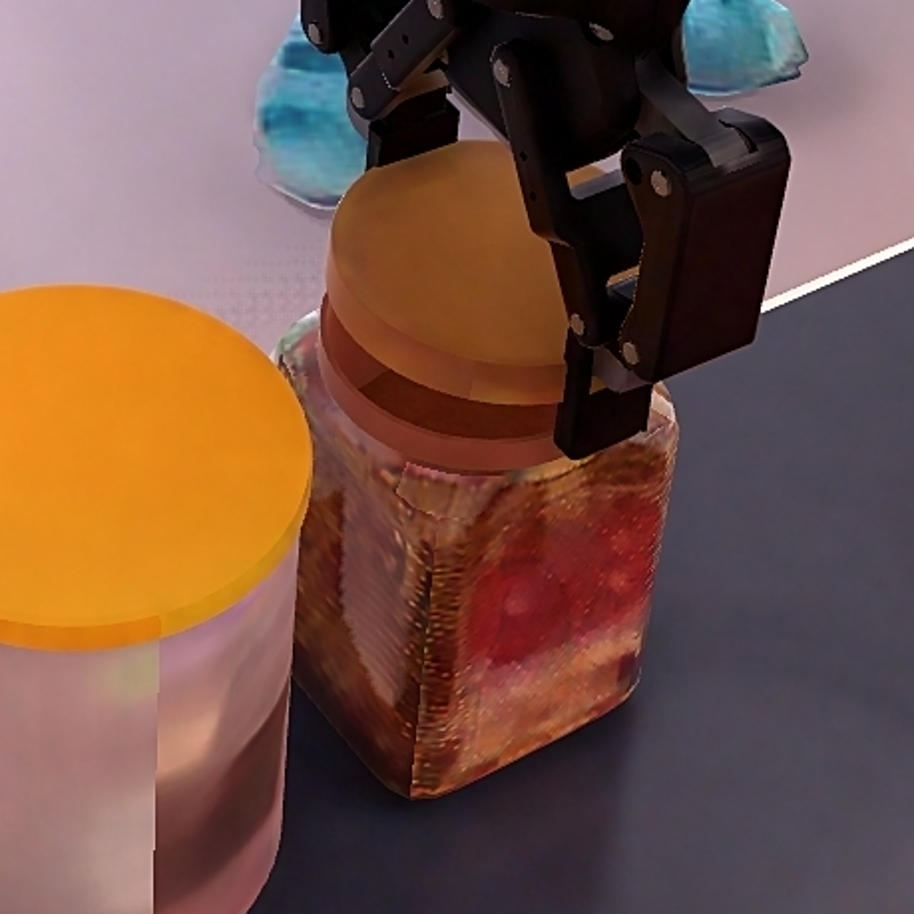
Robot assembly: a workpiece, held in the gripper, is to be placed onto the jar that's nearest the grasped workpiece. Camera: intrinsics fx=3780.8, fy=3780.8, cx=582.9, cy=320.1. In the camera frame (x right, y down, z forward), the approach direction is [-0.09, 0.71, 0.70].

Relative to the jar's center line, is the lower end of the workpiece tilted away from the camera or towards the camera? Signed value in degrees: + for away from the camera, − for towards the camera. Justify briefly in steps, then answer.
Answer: If it were straight, the workpiece would be seen about 46° from end-on
It's seen about 50° from end-on
Its tail end leans 50 - 46 = 4° away from the camera, so its lower end points towards the camera
Answer: -4

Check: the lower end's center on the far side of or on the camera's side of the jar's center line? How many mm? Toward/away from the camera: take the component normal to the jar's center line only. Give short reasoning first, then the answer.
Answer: Lower end at (499, 286), jar at (480, 327)
Gap along the axis ≈ 17.3 mm
Pushed straight on, it lands at (493, 340)
Its miss has a component of 11.4 px towards the camera
Scale that way ≈ 3.06 px/mm
Offset = 11.4 / 3.06 = 3.7 mm
Answer: 3.7 mm to the camera's side

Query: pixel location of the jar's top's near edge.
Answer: (467, 443)

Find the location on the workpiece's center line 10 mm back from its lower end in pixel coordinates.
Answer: (505, 252)

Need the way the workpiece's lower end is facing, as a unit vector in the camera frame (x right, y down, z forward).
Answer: [-0.14, 0.75, 0.65]

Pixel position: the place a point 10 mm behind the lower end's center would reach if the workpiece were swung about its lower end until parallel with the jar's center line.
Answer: (502, 254)
